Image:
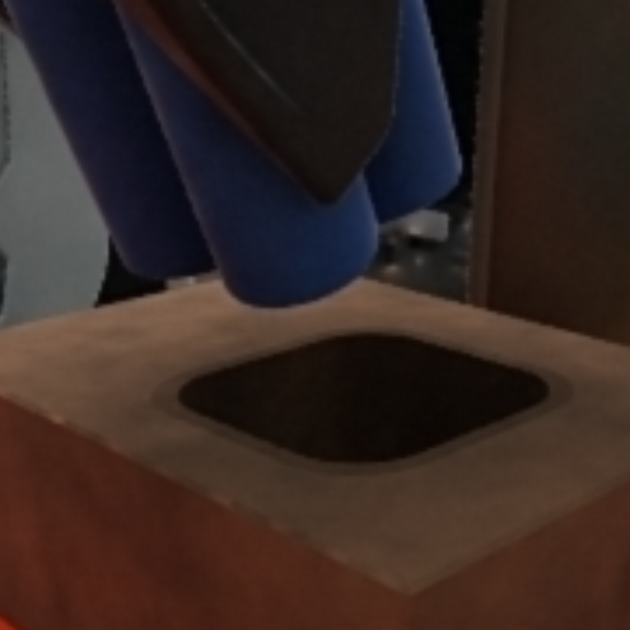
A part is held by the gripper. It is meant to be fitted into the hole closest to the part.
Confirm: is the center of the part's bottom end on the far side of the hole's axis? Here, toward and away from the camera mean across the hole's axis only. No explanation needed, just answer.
Yes
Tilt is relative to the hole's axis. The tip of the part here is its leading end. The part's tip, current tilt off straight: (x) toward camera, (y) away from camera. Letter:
y
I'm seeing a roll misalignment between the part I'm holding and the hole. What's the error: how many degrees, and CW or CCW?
6.9° CCW
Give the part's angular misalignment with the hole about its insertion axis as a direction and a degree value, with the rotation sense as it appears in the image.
anticlockwise 6.9 deg
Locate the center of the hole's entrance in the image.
(365, 389)
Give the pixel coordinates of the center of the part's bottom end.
(292, 210)
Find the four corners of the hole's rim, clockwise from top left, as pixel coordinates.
(145, 391), (371, 325), (580, 387), (355, 479)
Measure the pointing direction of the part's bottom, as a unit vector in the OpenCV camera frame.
[0.20, 0.78, 0.60]
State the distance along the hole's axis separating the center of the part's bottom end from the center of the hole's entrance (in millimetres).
19 mm
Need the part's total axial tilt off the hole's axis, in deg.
22.7 degrees
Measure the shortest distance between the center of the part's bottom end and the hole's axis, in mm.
15 mm
